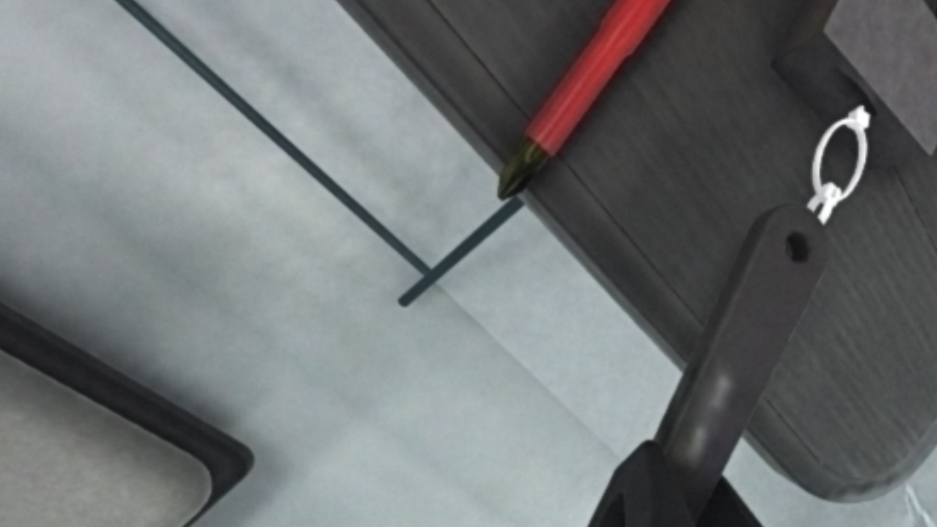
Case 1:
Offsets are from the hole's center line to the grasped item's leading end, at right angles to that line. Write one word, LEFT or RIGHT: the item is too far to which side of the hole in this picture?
RIGHT
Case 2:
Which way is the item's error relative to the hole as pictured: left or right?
Right
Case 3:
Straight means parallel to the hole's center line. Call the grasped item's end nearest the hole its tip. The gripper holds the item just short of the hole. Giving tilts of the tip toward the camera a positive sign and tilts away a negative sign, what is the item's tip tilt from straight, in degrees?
-5°
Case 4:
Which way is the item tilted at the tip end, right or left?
Left
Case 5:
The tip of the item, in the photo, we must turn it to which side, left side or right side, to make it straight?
right
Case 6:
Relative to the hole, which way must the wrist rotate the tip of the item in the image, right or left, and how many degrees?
Right, 2 degrees
